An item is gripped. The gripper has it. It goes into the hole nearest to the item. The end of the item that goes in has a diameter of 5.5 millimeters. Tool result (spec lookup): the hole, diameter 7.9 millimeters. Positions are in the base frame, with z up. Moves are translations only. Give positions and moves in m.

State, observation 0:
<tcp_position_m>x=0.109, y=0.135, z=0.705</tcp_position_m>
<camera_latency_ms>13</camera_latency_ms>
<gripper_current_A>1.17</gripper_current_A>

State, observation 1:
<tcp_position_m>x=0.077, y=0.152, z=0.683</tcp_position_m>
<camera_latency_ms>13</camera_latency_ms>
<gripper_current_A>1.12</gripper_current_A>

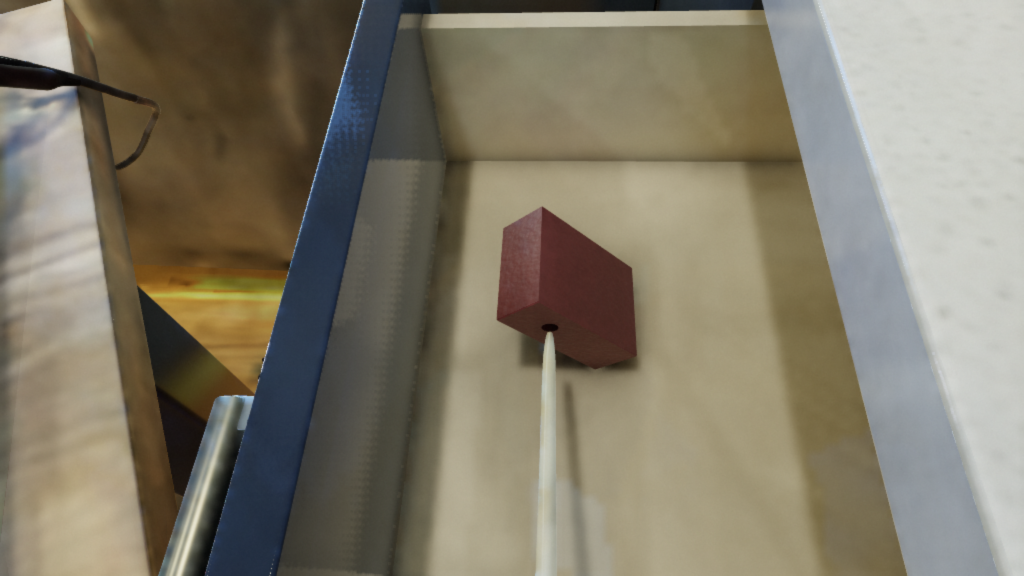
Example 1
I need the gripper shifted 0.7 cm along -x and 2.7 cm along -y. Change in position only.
x=-0.007, y=-0.027, z=0.000

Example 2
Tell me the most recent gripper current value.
1.12 A

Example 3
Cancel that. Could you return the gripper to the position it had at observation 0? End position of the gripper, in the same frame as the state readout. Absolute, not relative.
x=0.109, y=0.135, z=0.705
